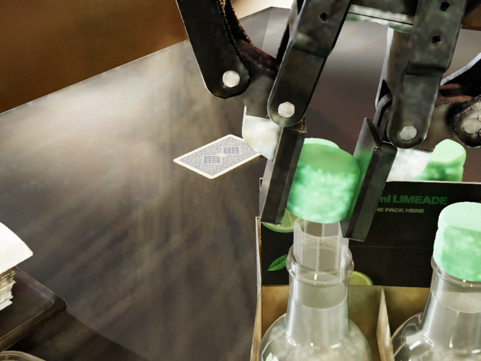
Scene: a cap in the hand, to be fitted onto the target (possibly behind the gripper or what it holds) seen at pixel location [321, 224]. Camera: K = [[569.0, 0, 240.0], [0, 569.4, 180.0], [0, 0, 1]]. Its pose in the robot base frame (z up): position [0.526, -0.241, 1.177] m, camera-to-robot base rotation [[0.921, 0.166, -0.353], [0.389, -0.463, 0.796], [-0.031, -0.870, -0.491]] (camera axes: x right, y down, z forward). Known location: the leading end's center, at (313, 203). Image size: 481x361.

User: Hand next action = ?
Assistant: Swing the cap's top 12° left, pivoting on its leading end. Shift the cap 3.2 mm right and 1.9 mm farther from the camera. Then guide it straight on.

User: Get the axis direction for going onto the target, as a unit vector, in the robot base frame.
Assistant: [0.00, 0.00, -1.00]

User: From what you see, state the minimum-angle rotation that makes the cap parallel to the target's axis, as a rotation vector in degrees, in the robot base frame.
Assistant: [5, -11, 0]

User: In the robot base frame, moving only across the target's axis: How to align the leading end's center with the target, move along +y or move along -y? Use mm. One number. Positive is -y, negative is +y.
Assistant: -2.7

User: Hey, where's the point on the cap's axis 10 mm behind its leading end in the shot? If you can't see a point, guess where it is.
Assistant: (320, 179)

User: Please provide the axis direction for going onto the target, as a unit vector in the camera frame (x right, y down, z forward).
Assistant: [0.03, 0.87, 0.49]

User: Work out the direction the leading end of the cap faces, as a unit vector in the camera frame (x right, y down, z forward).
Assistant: [-0.17, 0.86, 0.48]

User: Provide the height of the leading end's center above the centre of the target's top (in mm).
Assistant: 9.8

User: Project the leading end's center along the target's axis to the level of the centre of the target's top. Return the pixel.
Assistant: (312, 226)
